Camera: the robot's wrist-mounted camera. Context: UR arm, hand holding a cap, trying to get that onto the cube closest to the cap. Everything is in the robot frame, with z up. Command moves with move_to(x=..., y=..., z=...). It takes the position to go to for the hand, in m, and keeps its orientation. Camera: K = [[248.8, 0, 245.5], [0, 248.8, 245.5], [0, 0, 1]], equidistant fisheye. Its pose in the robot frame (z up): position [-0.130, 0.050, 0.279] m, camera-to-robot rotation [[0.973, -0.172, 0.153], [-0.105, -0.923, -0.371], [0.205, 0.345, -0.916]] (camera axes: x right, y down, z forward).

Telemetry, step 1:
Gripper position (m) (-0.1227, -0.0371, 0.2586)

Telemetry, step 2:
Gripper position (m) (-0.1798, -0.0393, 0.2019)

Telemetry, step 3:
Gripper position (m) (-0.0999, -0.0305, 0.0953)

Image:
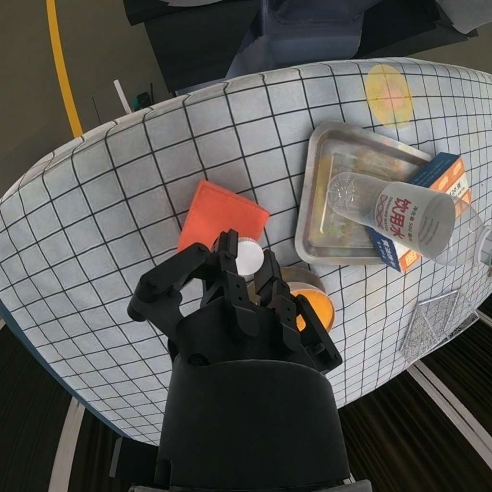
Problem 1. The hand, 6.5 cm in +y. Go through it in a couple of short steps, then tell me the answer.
Now at (-0.0999, -0.0305, 0.0953)
Move by (0.0000, 0.0650, 0.0000)
x: -0.0999 + 0.0000 = -0.0999
y: -0.0305 + 0.0650 = 0.0345
z: 0.0953 + 0.0000 = 0.0953
Answer: move_to(x=-0.0999, y=0.0345, z=0.0953)
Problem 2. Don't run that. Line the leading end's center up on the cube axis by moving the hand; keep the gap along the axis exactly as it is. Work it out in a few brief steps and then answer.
Now at (-0.0999, -0.0305, 0.0953)
Move by (-0.0138, 0.0113, 0.0000)
x: -0.0999 - 0.0138 = -0.1137
y: -0.0305 + 0.0113 = -0.0192
z: 0.0953 + 0.0000 = 0.0953
Answer: move_to(x=-0.1137, y=-0.0192, z=0.0953)
